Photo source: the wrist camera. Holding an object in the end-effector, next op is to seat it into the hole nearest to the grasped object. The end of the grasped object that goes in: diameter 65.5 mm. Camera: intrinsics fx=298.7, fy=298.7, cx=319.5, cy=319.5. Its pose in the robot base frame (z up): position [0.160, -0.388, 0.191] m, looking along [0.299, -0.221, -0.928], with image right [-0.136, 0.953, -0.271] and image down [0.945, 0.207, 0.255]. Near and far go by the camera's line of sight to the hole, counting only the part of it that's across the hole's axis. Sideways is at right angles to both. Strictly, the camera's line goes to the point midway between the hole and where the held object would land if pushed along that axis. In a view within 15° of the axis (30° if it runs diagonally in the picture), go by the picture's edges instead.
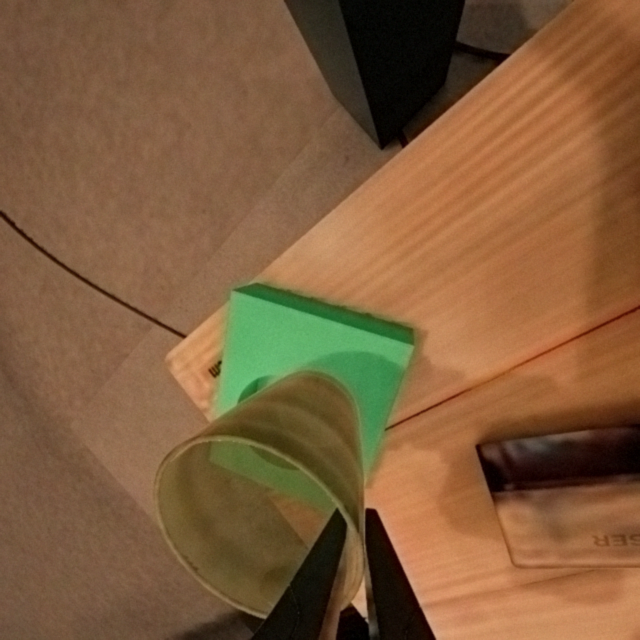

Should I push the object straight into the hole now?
Not yet. Shift the object 11.7 mm to the left and 26.0 mm away from the viewer. Then push it straight in.
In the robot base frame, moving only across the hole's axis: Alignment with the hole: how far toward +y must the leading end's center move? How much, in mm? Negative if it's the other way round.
-19.8
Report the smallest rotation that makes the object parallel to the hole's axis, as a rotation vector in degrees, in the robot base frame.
[0, 0, 0]
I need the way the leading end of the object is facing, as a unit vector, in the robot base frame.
[-0.01, 0.00, -1.00]
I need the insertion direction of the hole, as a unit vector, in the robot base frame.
[0.00, 0.00, -1.00]
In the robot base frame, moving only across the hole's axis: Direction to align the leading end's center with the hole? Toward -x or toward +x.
+x
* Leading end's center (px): x=315, y=409
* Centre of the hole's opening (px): x=284, y=424
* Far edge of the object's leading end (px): x=296, y=439
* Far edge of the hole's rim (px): x=263, y=459
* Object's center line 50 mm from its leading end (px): x=283, y=469
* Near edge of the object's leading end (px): x=335, y=376
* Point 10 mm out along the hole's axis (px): x=278, y=433
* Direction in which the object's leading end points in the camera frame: [0.27, -0.26, 0.93]
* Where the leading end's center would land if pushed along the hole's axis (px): x=317, y=405
